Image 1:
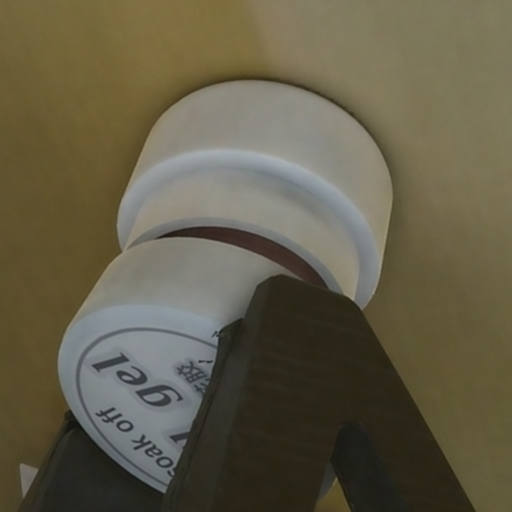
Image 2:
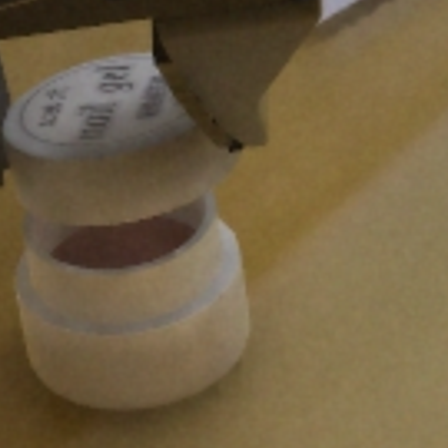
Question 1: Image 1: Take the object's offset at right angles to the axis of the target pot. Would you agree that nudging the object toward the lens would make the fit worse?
Yes
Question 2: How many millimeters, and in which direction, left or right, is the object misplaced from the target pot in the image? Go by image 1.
1.2 mm, right
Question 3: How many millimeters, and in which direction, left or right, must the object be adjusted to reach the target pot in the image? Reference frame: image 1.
1.2 mm, left
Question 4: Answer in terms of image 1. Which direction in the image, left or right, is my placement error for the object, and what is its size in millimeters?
Right, 1.2 mm
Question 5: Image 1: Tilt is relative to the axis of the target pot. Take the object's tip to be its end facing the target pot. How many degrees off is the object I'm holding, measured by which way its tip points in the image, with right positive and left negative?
9.1°
